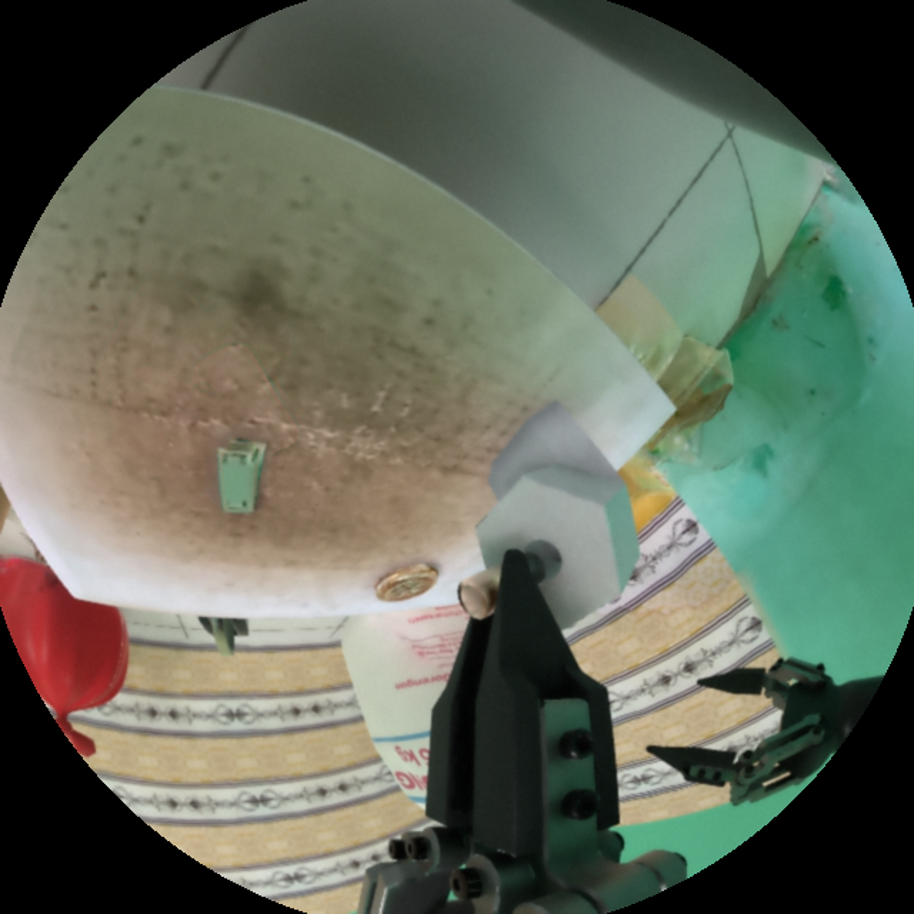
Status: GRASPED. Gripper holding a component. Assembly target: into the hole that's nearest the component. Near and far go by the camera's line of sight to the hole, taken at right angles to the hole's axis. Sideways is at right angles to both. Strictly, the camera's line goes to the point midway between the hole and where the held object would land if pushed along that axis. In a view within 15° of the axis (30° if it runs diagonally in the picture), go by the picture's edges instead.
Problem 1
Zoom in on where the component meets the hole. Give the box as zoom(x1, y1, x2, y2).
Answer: zoom(460, 510, 610, 660)
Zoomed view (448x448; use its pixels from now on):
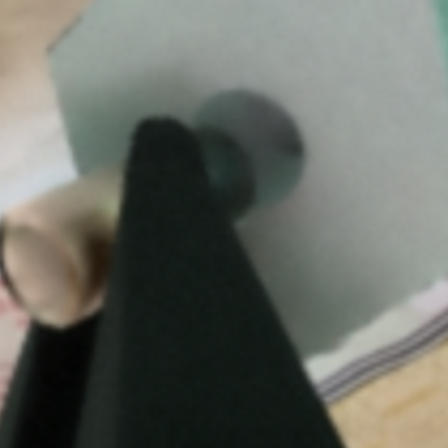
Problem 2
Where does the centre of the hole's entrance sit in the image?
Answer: [245, 149]
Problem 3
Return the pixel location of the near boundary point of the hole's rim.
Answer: [288, 113]
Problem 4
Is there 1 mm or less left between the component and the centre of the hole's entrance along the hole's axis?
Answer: No
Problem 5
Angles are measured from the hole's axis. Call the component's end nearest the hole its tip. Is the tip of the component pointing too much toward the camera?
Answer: Yes
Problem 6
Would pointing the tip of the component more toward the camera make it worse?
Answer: Yes
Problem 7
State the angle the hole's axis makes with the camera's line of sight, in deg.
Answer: 34 degrees
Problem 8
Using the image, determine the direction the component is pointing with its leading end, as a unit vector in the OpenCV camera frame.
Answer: [0.76, -0.10, 0.64]
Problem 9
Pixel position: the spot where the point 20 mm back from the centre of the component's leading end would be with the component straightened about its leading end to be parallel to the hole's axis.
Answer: [75, 280]
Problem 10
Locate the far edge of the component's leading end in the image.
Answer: [181, 201]
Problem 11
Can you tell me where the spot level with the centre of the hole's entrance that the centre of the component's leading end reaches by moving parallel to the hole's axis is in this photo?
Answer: [243, 150]
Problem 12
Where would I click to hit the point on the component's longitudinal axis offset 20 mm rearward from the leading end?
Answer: [39, 266]
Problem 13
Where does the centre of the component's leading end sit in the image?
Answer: [212, 175]
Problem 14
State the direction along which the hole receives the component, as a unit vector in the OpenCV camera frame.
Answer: [0.64, -0.11, 0.76]
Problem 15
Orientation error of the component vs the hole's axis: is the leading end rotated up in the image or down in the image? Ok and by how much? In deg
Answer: Down, 7 degrees
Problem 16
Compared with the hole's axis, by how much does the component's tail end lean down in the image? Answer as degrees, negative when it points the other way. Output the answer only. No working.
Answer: -7
